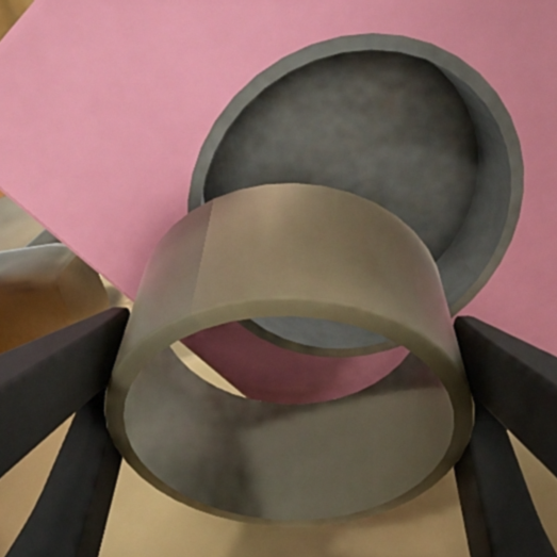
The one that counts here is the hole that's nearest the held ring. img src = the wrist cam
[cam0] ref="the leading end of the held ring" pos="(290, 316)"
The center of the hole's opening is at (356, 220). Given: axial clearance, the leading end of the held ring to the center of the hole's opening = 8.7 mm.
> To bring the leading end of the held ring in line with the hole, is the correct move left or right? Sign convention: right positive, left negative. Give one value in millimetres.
+17.2
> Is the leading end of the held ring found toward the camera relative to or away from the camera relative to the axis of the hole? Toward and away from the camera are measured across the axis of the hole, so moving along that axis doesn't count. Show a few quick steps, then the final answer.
Leading end at (290, 316), hole at (356, 220)
Gap along the axis ≈ 8.7 mm
Pushed straight in, it lands at (285, 293)
Its miss has a component of 47.0 px away from the camera
Scale that way ≈ 4.61 px/mm
Offset = 47.0 / 4.61 = 10.2 mm
Final answer: away
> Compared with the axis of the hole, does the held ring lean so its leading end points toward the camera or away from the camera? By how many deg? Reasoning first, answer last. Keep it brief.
Leading end at (290, 316)
20 mm back along its center line: (288, 397)
If it were straight, that would be at (302, 381)
The difference has a component of 13.0 px away from the camera
At about 4.86 px/mm, that's 13.0 / 4.86 = 2.7 mm
Its rear end leans asin(2.7 / 20) = 8° that way, so its leading end points toward the camera
Final answer: toward, 8°
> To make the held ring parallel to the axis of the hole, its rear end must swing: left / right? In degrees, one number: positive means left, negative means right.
-9
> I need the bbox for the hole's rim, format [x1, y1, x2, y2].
[200, 49, 511, 348]
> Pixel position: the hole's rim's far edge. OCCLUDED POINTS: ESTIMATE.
(388, 341)
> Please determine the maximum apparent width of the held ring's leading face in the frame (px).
302 px
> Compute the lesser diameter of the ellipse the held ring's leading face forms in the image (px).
228 px
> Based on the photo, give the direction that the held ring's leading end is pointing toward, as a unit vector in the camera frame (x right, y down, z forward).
[0.04, -0.69, 0.72]
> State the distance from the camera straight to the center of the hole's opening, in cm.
11.4 cm
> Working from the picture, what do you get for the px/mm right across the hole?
5.4
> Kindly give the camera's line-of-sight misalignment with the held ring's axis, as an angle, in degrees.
42°
